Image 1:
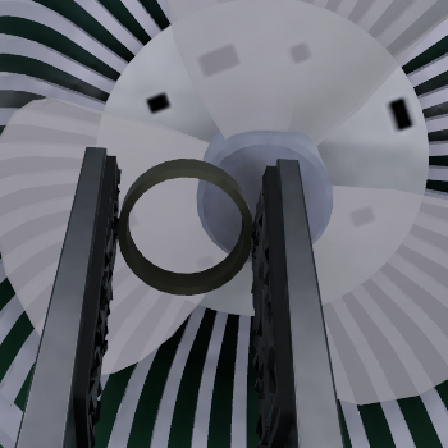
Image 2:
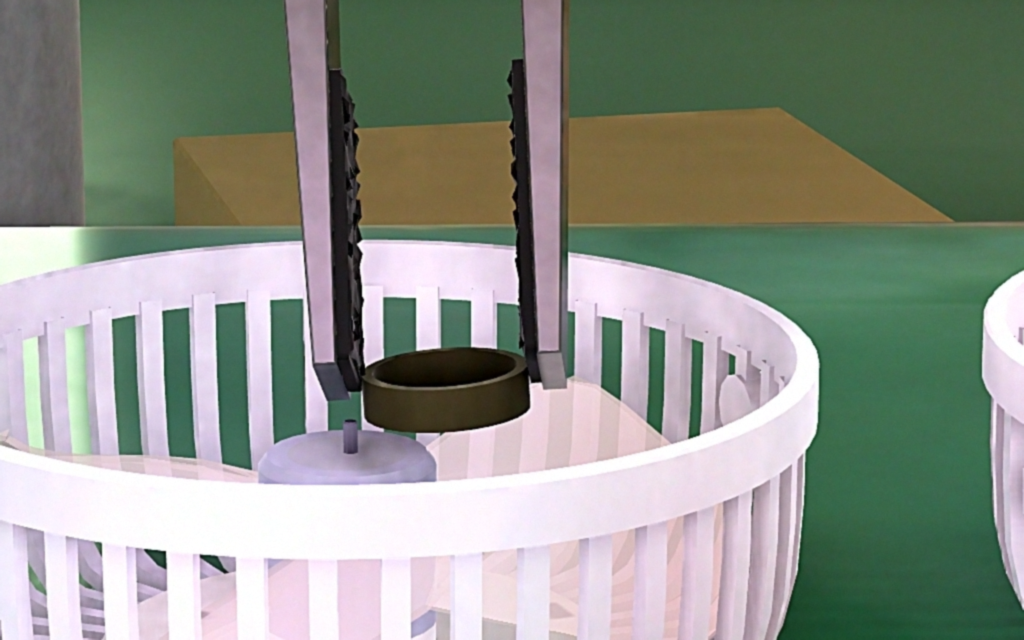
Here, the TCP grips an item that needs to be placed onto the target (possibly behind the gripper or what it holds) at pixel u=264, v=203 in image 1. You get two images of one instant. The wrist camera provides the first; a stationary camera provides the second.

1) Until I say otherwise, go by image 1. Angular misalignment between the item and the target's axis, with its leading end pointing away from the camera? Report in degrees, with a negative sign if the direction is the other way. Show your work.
Leading end at (185, 221)
10 mm back along its center line: (185, 238)
If it were straight, that would be at (182, 237)
The difference has a component of 1.0 px away from the camera
At about 4.55 px/mm, that's 1.0 / 4.55 = 0.2 mm
Its tail end leans asin(0.2 / 10) = 1° that way, so its leading end points towards the camera
So: -1
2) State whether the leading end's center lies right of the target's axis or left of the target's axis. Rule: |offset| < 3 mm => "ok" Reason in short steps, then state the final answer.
Leading end at (185, 221), target at (264, 203)
Gap along the axis ≈ 6.7 mm
Pushed straight on, it lands at (187, 211)
Its miss has a component of 77.0 px left
Scale that way ≈ 4.48 px/mm
Offset = 77.0 / 4.48 = 17.2 mm
So: left
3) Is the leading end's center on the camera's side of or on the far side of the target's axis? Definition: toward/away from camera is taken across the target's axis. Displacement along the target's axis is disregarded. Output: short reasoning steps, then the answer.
Image 1: leading end at (185, 221), target at (264, 203)
Image 2: leading end at (447, 410), target at (346, 452)
Let g be the gap along the axis, d the offset away from image 1's camera, and s the offset to the right in image 1
s ≈ -17.2 mm
In image 1 it looks 2.1 mm out along the axis: 0.31 g + 0.94 d + 0.15 s = 2.1
In image 2 it looks 7.1 mm out along the axis: 0.96 g + 0.29 d + 0.01 s = 7.1
Solving: g = 6.7 mm, d = 2.8 mm
So: far side
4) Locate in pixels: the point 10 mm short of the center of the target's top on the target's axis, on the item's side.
(266, 218)
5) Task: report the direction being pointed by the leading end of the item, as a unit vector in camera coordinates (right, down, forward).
[0.07, -0.30, 0.95]
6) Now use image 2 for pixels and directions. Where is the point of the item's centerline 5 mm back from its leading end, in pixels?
(445, 382)
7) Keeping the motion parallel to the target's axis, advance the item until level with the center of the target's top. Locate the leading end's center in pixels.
(447, 447)
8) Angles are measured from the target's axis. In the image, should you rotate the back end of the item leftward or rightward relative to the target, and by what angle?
Rightward, 4°
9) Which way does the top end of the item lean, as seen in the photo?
Left
